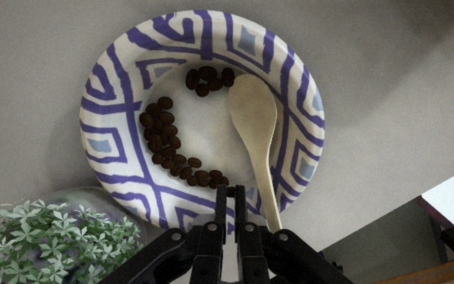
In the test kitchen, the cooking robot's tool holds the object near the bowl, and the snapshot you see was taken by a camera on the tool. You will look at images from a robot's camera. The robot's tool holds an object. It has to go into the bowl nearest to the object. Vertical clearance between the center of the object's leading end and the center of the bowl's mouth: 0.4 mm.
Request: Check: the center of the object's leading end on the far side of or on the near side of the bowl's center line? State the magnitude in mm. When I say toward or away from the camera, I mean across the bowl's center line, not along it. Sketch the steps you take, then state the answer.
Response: Leading end at (231, 190), bowl at (212, 158)
Gap along the axis ≈ 0.4 mm
Pushed straight in, it lands at (231, 190)
Its miss has a component of 32.4 px to the far side
Scale that way ≈ 1.24 px/mm
Offset = 32.4 / 1.24 = 26.1 mm
=> Far side, 26.1 mm
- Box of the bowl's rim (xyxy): [97, 35, 311, 229]
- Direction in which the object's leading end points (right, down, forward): [-0.13, -0.60, 0.79]
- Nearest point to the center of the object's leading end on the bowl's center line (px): (212, 158)
